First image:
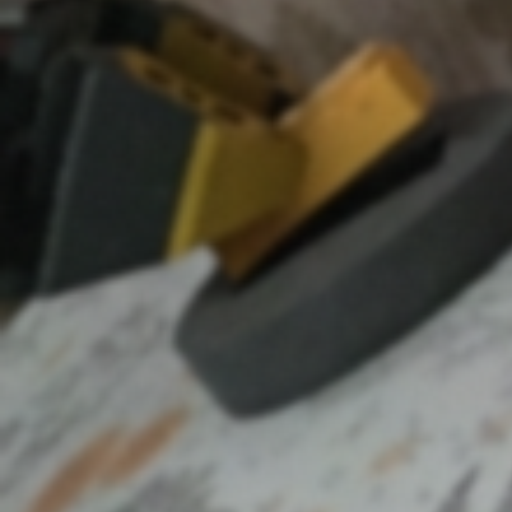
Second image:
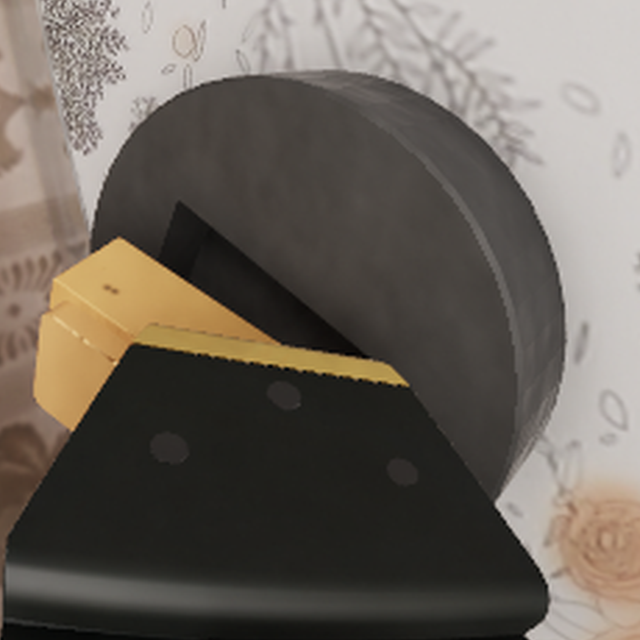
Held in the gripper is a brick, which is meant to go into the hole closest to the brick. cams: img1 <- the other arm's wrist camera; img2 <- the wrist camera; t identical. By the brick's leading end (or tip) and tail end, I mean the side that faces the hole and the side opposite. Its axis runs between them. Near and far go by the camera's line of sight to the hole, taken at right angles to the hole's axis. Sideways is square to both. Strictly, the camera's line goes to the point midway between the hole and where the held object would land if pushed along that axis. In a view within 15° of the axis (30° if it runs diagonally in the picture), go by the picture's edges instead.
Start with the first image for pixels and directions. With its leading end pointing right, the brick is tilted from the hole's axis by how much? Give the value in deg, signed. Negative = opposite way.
9
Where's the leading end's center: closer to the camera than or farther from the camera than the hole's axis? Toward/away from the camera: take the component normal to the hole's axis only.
farther
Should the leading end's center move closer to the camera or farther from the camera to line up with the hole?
closer
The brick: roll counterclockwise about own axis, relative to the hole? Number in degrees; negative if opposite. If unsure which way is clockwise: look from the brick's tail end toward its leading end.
1
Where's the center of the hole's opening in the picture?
(340, 209)
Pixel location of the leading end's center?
(334, 181)
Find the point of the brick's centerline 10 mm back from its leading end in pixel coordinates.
(313, 157)
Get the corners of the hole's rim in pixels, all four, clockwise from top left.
(248, 253), (450, 127), (442, 164), (231, 300)
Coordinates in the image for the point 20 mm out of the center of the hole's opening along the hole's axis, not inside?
(307, 155)
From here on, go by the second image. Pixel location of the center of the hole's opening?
(261, 352)
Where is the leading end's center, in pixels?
(226, 376)
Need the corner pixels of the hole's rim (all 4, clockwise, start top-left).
(178, 199), (421, 401), (346, 504), (139, 313)
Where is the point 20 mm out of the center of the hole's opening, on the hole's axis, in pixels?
(195, 389)
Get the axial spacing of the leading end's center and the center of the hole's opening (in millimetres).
7.3 mm
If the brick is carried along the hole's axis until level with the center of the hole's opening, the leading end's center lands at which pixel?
(248, 364)
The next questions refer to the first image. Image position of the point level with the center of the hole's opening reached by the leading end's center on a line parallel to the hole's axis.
(346, 200)
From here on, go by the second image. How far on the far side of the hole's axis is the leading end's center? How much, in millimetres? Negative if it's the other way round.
5.0
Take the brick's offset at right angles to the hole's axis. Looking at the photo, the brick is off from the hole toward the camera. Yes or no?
No
